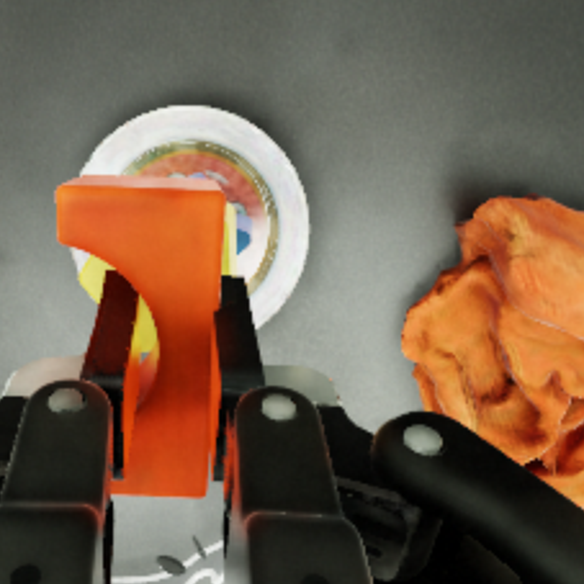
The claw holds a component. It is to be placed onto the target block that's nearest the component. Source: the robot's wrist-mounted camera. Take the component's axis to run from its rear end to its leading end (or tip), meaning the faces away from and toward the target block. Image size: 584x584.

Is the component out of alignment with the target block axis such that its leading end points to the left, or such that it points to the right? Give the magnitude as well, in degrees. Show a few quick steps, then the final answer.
Leading end at [145, 311]
20 mm back along its center line: [140, 339]
If it were straight, that would be at [128, 337]
The difference has a component of 11.3 px to the right
At about 4.96 px/mm, that's 11.3 / 4.96 = 2.3 mm
Its rear end leans asin(2.3 / 20) = 7° that way, so its leading end points to the left
Final answer: 7° left

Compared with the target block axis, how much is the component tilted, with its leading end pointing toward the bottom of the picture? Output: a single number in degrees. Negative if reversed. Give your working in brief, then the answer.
Leading end at [145, 311]
20 mm back along its center line: [140, 339]
If it were straight, that would be at [128, 337]
The difference has a component of 1.5 px toward the bottom of the picture
At about 4.8 px/mm, that's 1.5 / 4.8 = 0.3 mm
Its rear end leans asin(0.3 / 20) = 1° that way, so its leading end points toward the top of the picture
Final answer: -1

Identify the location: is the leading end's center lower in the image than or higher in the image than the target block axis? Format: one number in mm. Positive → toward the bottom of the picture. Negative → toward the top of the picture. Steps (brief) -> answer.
Leading end at [145, 311], target block at [158, 275]
Gap along the axis ≈ 14.1 mm
Pushed straight on, it lands at [154, 296]
Its miss has a component of 21.3 px toward the bottom of the picture
Scale that way ≈ 3.91 px/mm
Offset = 21.3 / 3.91 = 5.4 mm
Final answer: +5.4

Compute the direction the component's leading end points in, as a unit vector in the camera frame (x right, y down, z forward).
[0.02, -0.30, 0.95]
